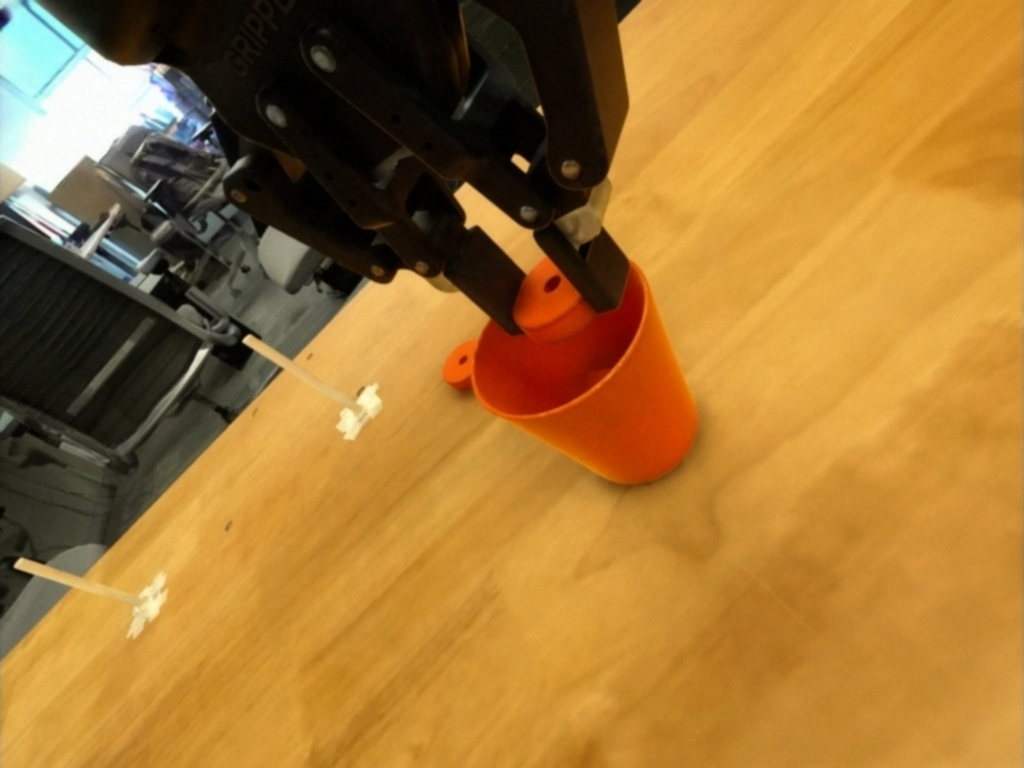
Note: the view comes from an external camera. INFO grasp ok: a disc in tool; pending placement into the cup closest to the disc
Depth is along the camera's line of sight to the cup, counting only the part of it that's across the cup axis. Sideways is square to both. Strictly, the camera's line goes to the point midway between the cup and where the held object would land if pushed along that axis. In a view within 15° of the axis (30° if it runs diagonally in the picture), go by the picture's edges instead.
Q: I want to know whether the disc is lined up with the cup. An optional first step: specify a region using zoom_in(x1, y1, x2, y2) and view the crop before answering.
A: zoom_in(440, 130, 900, 590)
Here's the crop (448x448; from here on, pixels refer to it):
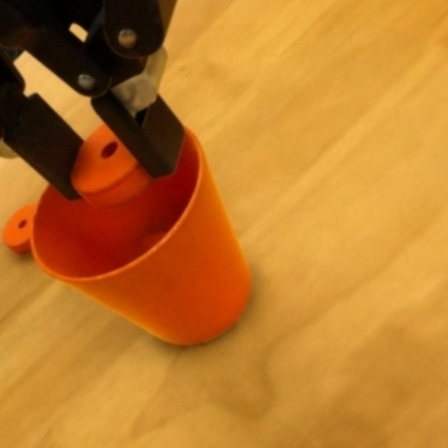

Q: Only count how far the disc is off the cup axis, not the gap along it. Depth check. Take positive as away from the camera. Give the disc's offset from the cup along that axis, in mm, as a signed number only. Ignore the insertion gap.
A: -10

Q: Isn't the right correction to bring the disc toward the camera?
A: No

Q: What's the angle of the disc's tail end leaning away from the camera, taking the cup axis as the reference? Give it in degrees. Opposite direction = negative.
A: 3

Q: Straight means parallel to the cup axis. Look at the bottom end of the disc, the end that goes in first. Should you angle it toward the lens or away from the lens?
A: away

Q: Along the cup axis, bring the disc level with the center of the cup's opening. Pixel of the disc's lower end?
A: (141, 187)

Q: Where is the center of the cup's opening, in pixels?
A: (108, 194)

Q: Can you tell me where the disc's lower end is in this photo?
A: (126, 167)

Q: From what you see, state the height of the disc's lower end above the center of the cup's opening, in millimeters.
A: 12 mm

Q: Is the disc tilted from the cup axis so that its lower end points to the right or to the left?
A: Right

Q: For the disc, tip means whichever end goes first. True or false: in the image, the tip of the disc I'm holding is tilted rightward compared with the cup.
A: True

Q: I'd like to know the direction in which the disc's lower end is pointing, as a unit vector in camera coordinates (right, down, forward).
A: [0.64, 0.51, 0.58]

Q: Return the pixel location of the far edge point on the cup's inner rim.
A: (76, 153)

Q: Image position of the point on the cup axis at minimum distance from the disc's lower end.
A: (92, 175)

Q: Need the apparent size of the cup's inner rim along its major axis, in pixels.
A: 194 px

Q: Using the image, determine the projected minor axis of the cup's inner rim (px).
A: 119 px
